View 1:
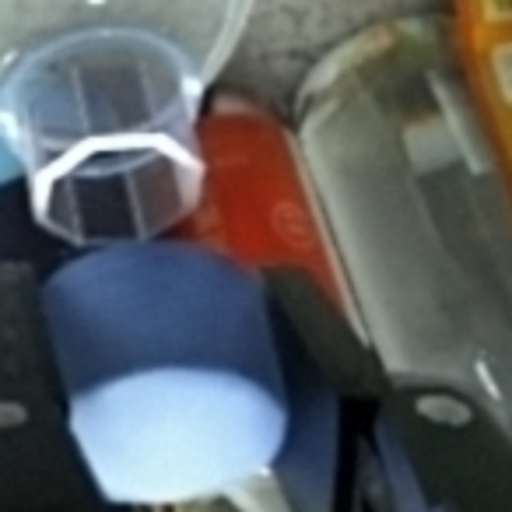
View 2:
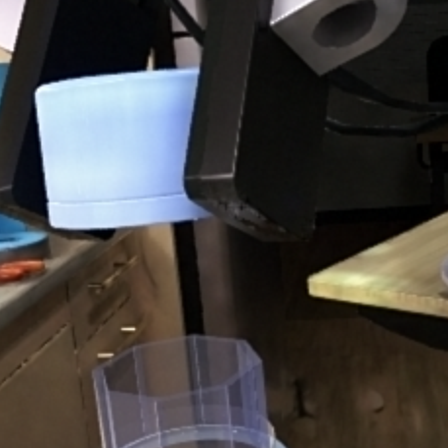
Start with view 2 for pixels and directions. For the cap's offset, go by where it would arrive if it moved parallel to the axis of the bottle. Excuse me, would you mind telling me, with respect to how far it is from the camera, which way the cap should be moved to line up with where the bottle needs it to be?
Nearer the camera
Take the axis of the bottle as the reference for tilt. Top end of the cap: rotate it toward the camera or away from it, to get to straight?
Toward
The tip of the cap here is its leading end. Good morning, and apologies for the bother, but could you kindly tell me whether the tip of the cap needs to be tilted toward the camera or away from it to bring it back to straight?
Away
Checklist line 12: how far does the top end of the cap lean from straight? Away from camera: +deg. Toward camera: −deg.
5°
